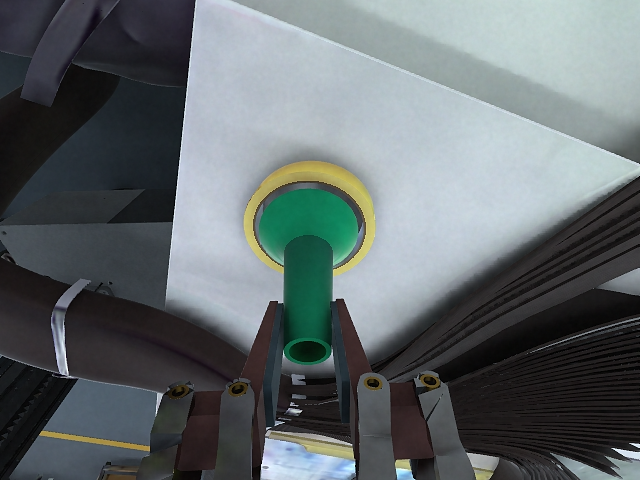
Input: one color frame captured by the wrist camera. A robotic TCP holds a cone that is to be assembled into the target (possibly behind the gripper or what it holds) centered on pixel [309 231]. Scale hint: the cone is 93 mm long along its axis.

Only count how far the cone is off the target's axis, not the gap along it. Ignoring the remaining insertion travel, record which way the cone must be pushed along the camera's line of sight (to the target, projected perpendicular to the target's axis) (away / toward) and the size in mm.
Away, 4 mm
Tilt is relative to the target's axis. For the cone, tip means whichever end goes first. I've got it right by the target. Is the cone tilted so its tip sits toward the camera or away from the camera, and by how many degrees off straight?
Tip toward the camera, 5°
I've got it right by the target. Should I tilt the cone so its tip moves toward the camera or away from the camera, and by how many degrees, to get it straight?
Tip away from the camera, 5°
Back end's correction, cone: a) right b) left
b
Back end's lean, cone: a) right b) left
a
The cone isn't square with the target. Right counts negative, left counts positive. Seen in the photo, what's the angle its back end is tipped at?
-2°
